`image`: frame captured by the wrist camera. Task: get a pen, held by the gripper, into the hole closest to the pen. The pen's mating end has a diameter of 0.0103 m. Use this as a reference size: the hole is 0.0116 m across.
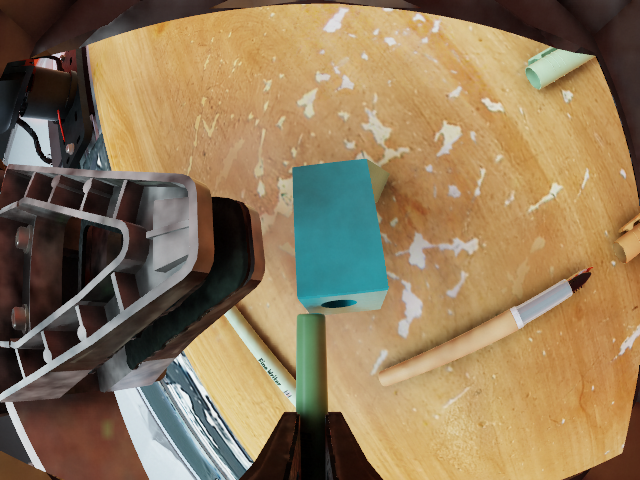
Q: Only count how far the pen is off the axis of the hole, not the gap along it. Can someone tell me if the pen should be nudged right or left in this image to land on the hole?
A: It should be nudged right.

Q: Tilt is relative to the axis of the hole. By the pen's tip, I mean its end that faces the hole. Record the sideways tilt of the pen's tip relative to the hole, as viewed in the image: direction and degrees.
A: Right, 4°

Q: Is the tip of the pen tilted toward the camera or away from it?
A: toward

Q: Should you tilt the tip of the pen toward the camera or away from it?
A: away

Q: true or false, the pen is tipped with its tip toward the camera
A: true
